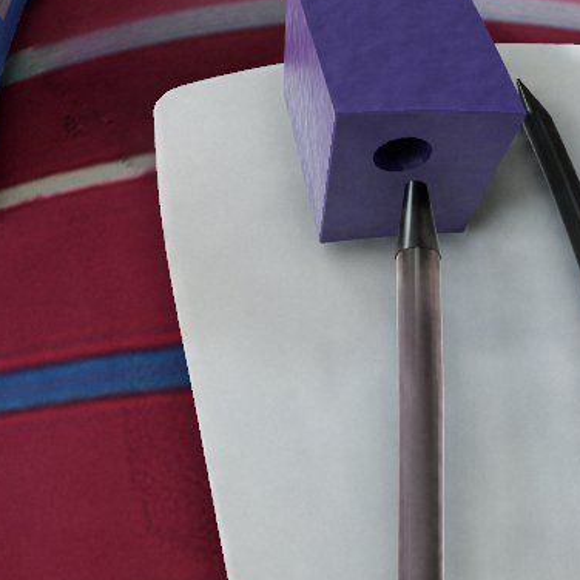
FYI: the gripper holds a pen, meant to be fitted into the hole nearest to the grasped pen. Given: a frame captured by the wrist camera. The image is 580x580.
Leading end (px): (415, 182)
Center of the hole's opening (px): (402, 155)
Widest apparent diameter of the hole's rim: 61 px
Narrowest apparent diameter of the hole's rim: 33 px
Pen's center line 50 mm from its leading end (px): (420, 434)
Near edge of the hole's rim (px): (397, 138)
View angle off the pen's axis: 54°
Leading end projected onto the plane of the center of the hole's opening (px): (411, 170)
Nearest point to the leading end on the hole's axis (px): (406, 167)
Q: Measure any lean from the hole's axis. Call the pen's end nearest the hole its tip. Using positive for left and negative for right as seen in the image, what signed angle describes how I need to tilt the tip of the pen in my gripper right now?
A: 11°
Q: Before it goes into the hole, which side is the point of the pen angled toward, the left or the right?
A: It's angled toward the right.
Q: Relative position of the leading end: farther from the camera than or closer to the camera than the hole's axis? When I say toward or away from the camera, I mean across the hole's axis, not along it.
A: Farther
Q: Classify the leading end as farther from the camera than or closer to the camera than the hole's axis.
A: Farther
